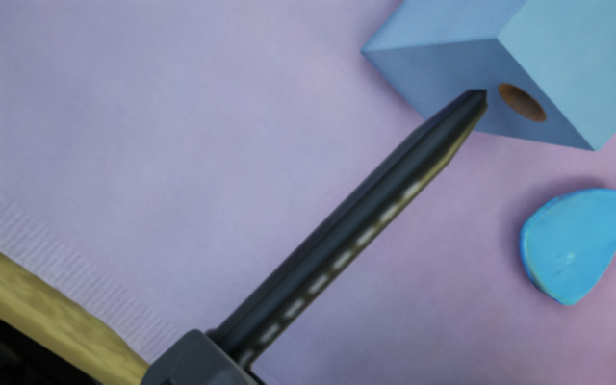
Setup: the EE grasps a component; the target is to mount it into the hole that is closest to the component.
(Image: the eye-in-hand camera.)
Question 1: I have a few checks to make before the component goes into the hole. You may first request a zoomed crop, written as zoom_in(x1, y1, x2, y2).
zoom_in(320, 0, 610, 290)
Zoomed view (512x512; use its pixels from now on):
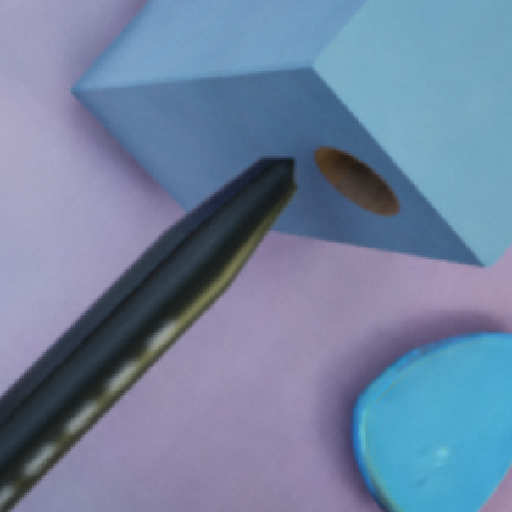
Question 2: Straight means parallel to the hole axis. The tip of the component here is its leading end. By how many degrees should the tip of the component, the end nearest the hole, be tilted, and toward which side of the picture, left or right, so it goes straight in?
3° to the left
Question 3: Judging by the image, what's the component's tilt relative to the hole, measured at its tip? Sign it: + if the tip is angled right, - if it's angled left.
3°
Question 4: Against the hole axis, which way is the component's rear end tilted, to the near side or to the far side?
far side
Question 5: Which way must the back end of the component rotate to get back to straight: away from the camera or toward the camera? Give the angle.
Toward the camera, 2°
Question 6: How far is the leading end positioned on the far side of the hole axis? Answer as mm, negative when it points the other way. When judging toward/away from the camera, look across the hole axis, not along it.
-3
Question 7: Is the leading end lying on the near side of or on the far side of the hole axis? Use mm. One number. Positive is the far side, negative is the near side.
-3
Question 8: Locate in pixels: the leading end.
(294, 158)
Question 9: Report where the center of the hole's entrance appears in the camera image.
(356, 181)
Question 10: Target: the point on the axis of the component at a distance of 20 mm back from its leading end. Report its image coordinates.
(177, 277)
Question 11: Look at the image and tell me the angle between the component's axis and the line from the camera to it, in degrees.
74
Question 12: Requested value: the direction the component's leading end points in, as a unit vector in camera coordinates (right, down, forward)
[0.70, -0.71, -0.01]
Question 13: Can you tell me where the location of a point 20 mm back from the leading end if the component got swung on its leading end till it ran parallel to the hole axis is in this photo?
(184, 282)
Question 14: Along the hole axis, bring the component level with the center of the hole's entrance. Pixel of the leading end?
(314, 135)
